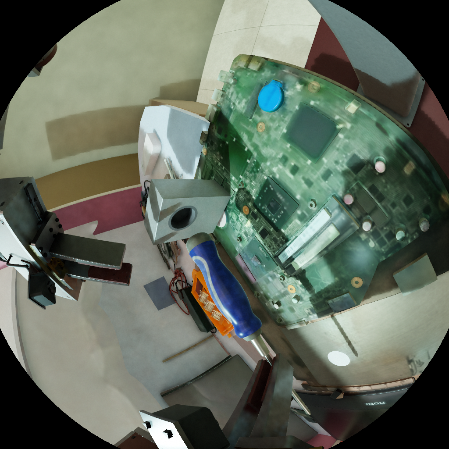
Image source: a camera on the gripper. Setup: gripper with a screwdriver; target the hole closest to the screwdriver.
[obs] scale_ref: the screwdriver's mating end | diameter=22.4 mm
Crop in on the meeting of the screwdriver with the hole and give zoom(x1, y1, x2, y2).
zoom(140, 180, 290, 330)
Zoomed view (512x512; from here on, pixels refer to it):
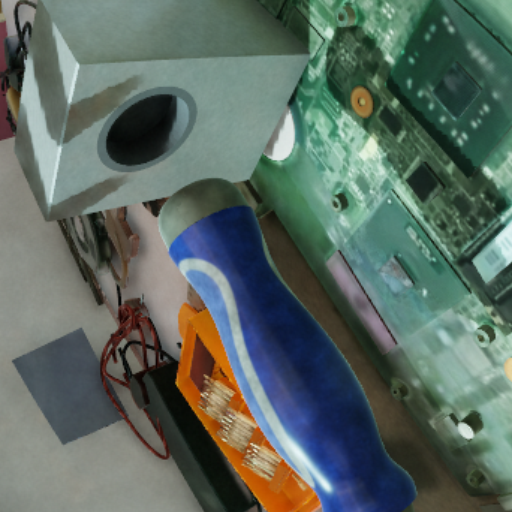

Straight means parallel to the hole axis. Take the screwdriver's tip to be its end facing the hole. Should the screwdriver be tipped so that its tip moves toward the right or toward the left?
Its tip should move toward the left.

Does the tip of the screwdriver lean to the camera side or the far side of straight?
It leans to the camera side, by 7°.

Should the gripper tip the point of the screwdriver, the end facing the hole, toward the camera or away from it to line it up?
Away from it

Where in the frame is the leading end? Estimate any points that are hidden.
(189, 192)

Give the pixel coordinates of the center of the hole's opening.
(148, 131)

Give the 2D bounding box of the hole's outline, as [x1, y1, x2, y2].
[105, 94, 188, 165]

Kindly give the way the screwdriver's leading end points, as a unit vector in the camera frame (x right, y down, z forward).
[-0.50, -0.78, 0.39]

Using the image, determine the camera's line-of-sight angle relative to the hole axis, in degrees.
51

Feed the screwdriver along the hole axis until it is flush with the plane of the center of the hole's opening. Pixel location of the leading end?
(148, 131)

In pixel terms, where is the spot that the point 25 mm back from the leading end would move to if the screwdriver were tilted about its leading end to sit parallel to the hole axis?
(243, 269)

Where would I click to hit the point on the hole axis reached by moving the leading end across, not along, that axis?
(190, 192)
